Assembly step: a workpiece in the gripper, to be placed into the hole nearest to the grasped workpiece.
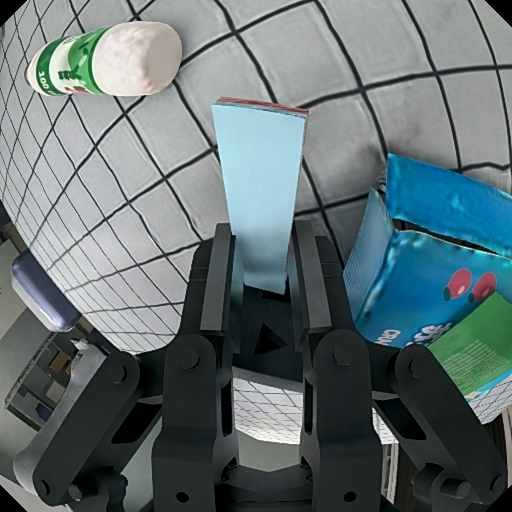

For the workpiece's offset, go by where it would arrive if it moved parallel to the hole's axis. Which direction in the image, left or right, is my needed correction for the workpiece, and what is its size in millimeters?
Right, 6.6 mm

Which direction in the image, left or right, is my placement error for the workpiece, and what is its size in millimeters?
Left, 6.6 mm

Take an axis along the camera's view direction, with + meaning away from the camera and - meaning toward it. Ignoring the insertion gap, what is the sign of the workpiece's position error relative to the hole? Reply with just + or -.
+

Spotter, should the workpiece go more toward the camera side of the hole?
Yes

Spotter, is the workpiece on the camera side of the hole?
No

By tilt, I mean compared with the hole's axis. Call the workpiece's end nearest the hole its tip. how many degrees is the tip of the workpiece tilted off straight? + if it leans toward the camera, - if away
-12°

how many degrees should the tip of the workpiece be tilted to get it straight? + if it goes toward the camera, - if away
+12°

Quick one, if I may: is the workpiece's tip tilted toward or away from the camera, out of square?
Away

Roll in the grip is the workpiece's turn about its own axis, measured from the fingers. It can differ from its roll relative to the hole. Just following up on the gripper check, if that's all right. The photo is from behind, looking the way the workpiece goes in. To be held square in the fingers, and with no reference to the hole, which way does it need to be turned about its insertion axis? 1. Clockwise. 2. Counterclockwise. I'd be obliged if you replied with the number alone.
2

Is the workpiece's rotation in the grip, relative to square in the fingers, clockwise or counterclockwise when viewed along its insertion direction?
Clockwise

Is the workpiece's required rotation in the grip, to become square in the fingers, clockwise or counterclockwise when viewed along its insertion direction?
Counterclockwise
